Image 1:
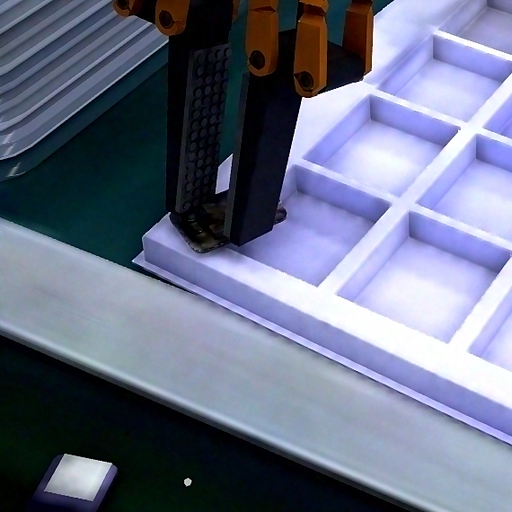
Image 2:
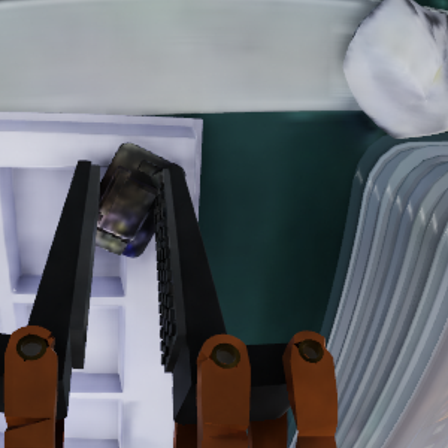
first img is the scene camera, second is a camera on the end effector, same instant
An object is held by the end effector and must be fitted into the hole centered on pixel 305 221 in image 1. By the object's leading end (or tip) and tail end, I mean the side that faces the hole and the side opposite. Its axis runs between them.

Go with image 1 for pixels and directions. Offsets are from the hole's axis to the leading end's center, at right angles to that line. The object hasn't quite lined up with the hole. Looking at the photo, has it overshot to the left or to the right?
It has overshot to the left.
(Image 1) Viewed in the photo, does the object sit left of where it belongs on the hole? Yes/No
Yes
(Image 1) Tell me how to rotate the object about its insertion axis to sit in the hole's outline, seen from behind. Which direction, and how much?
Counterclockwise, 25.8 degrees
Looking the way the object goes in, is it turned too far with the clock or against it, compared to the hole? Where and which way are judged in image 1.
With it
